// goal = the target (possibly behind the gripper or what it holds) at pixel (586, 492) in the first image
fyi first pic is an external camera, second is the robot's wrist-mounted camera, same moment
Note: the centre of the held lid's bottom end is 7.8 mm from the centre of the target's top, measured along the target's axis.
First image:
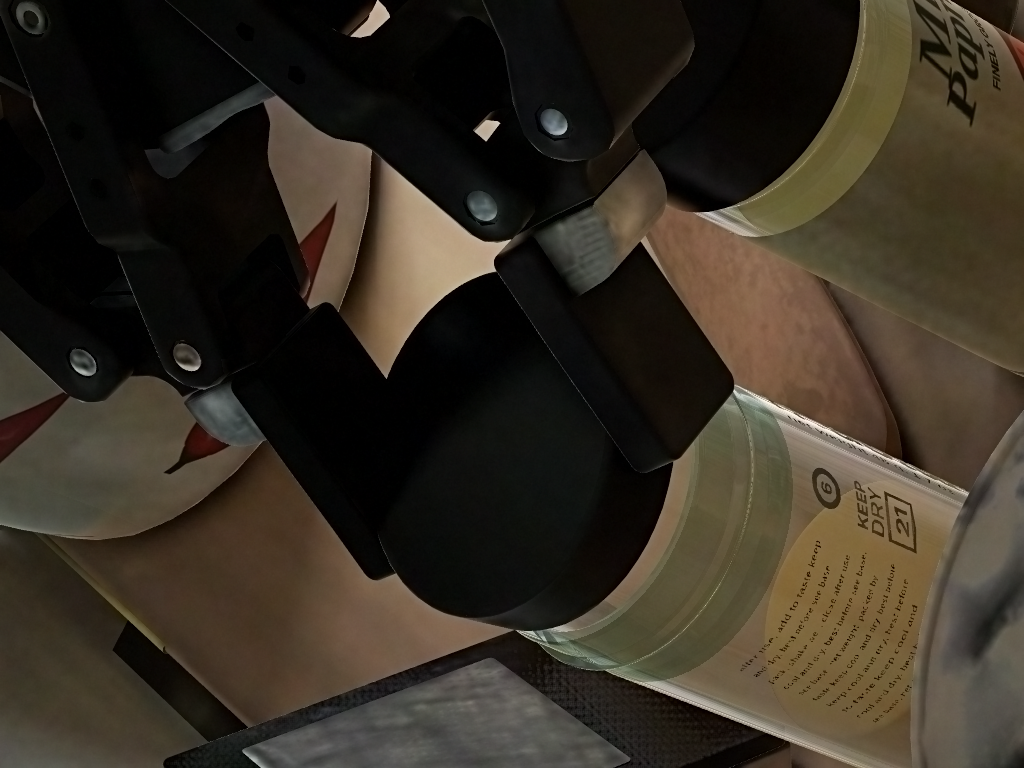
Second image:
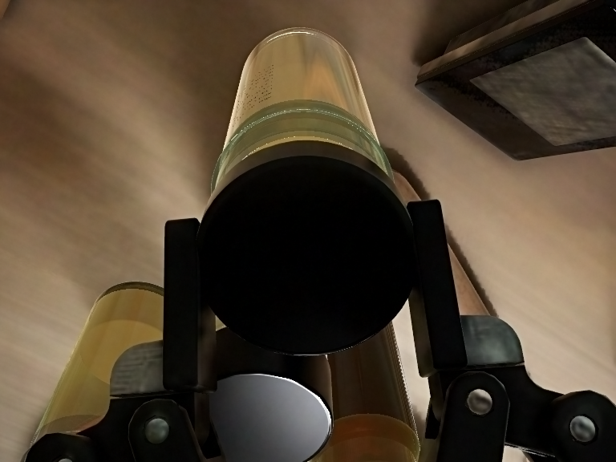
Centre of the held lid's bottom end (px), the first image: [546, 455]
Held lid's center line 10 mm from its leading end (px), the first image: [497, 444]
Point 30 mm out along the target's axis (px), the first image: [435, 429]
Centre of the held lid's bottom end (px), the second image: [306, 242]
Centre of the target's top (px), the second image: [303, 214]
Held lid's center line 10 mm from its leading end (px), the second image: [306, 260]
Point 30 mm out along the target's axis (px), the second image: [306, 287]
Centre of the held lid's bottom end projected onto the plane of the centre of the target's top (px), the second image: [305, 225]
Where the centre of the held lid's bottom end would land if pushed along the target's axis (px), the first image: [584, 471]

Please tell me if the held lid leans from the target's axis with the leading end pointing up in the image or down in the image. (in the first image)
Up

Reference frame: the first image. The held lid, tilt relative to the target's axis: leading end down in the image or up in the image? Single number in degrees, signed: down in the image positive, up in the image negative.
-7

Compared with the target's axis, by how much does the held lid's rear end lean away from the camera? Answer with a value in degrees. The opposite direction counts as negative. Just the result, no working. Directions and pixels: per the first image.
-5

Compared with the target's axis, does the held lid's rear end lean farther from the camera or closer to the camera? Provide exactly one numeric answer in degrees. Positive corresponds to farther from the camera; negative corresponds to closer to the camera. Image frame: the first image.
-5

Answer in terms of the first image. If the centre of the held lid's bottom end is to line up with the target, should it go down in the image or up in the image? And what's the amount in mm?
2.7 mm down

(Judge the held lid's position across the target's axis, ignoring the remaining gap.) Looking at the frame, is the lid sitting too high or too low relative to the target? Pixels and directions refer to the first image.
Too high

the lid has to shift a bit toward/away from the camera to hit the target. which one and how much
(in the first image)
toward, 2.0 mm

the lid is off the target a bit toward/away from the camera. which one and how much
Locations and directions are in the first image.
away, 2.0 mm
